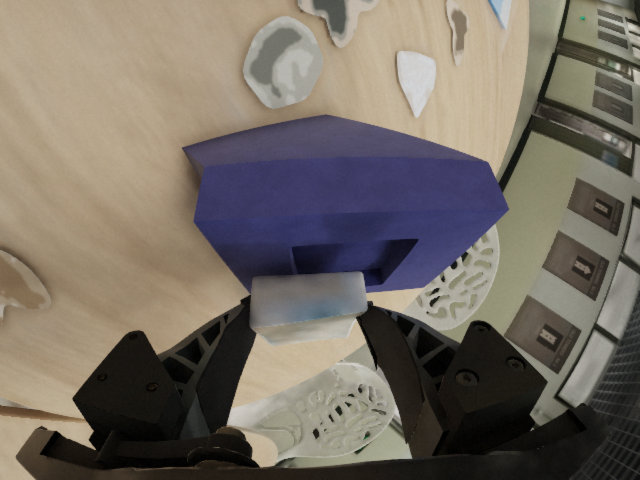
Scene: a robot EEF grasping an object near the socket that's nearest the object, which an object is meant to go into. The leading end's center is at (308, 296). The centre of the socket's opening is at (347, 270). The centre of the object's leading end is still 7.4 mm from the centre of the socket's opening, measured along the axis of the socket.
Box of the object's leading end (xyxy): [250, 269, 363, 313]
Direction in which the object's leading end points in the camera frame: [-0.05, -0.85, 0.52]
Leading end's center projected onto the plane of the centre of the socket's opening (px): (307, 283)

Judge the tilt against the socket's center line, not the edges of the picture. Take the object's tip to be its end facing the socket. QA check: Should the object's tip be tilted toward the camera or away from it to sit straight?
The tip should be tilted 5.6° toward the camera.

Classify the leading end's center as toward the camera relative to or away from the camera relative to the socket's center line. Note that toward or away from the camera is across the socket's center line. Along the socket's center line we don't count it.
Away

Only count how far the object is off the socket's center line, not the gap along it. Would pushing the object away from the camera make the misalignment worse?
Yes
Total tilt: 5.6 degrees
